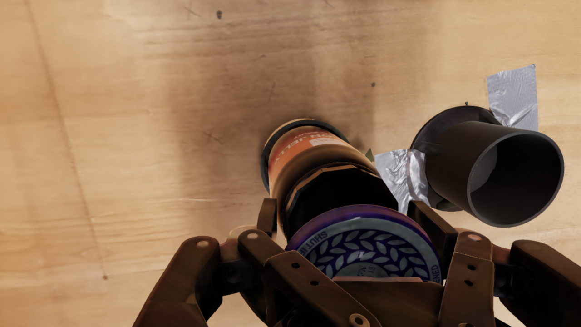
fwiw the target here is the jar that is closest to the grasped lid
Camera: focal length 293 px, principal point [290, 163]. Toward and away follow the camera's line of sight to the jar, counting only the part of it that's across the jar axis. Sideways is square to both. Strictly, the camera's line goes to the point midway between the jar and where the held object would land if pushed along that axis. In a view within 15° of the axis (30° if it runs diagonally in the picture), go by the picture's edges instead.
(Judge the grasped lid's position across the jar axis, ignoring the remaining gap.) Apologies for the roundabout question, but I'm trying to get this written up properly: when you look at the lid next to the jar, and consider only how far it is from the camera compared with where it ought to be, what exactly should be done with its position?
Move it closer to the camera
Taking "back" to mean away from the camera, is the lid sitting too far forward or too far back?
too far back
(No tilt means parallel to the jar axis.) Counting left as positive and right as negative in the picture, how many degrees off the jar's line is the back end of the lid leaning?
6°
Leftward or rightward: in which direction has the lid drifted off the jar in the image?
Leftward
